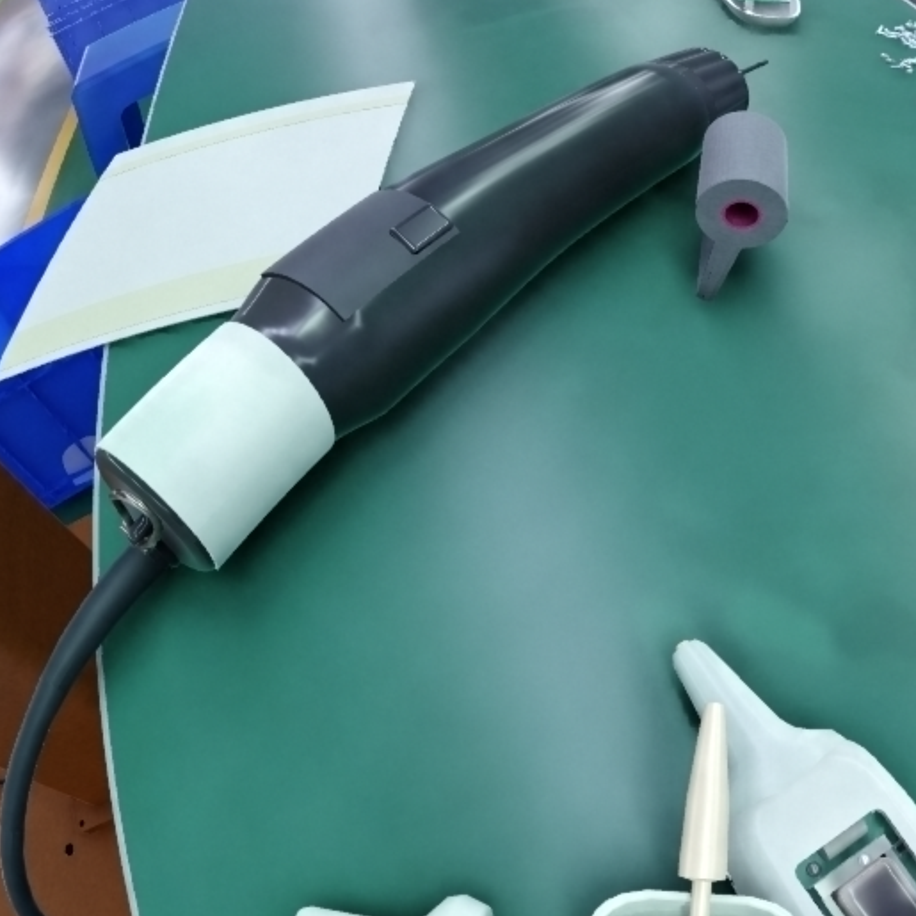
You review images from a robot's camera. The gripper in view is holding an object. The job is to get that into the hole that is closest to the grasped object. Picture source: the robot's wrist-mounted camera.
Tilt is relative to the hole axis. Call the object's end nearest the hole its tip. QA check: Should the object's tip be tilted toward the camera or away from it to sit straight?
The tip should be tilted 11° away from the camera.
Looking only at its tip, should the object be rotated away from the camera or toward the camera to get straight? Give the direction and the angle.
Away from the camera, 11°
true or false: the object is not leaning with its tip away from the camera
true
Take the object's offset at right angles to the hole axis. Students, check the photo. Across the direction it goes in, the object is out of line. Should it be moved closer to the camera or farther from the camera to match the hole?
Farther
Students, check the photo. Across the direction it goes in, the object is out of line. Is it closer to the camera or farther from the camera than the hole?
Closer
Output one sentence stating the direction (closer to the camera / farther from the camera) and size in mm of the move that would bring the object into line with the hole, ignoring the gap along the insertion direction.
Move it 3.6 mm farther from the camera.
